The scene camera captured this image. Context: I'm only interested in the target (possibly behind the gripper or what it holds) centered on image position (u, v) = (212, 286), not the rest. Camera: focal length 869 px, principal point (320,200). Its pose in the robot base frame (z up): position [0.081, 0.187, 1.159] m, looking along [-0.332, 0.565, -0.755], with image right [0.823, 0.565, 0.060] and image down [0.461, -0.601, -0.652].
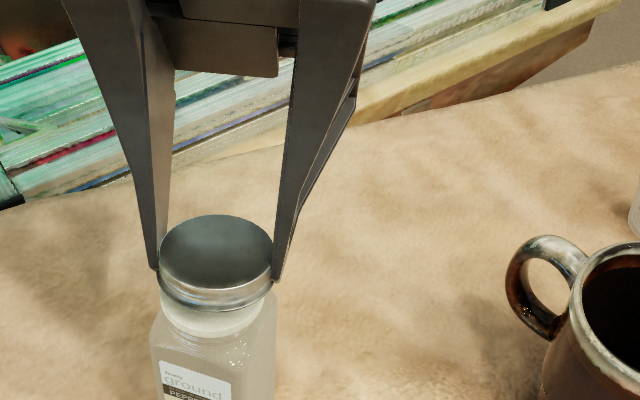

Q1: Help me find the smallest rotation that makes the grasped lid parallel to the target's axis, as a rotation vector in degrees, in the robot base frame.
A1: [10, 6, 0]

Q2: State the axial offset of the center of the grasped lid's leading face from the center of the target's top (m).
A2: 0.0047 m

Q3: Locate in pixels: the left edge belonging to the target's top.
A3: (158,290)

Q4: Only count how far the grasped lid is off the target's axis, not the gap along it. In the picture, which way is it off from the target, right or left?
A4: right

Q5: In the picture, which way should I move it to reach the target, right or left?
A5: left

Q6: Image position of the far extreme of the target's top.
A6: (210,245)

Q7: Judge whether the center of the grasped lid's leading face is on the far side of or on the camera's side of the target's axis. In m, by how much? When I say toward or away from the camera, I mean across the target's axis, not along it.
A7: far side, 0.0036 m

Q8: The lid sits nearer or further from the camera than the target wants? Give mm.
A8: Further, 3.6 mm.

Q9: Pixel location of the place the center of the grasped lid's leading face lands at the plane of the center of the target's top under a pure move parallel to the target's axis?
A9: (217,278)

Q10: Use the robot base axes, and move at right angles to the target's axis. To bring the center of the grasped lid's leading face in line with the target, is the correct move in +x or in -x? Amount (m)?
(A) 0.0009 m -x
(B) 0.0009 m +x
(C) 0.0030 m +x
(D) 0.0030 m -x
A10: B

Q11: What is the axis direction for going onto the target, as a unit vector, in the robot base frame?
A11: [0.00, 0.00, -1.00]

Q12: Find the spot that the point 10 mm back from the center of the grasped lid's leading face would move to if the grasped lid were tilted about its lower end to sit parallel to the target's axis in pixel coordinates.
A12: (216,254)

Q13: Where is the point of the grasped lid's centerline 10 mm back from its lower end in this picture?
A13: (216,250)

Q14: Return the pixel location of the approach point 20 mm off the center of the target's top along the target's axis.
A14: (210,254)

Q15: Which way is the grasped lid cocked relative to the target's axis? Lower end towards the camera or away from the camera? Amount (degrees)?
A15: towards, 11°

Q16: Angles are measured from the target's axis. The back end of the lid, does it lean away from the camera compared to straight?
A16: Yes
